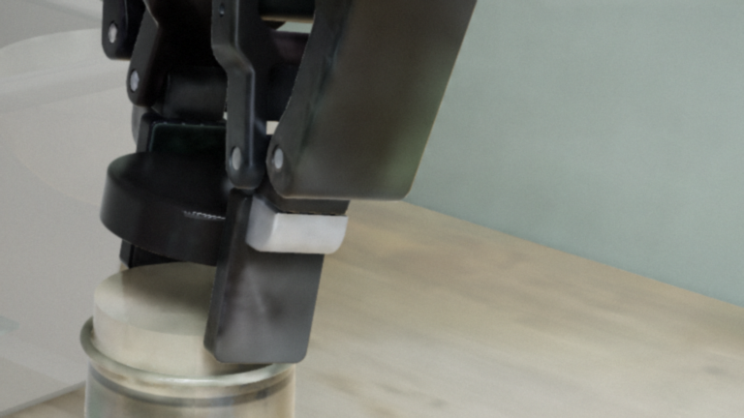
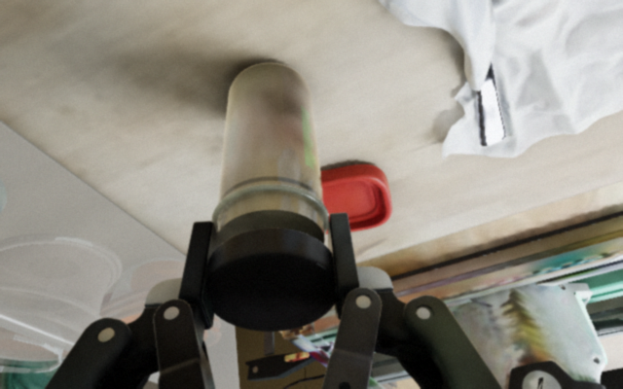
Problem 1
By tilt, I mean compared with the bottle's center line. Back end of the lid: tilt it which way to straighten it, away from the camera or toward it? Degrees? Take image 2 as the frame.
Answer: Away from the camera, 8°
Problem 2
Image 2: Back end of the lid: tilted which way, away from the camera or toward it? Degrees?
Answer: Toward the camera, 8°
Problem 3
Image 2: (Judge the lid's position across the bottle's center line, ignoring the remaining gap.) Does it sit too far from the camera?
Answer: No.
